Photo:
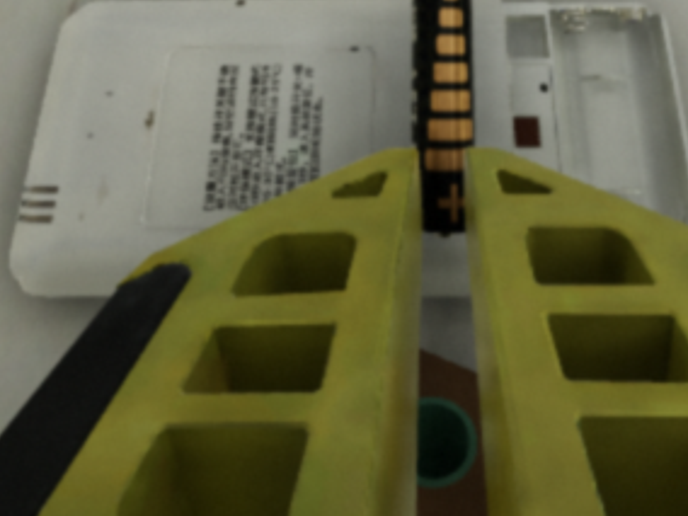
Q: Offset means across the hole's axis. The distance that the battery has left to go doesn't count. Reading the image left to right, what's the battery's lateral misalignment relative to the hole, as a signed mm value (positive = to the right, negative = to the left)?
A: +2.4 mm

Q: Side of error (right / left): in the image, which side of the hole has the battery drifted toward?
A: Right

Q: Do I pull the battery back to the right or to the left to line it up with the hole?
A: left

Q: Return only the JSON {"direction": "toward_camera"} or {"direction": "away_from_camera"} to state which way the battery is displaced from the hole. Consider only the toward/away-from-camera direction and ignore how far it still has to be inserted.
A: {"direction": "away_from_camera"}

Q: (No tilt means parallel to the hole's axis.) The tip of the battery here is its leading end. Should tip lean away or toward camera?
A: away
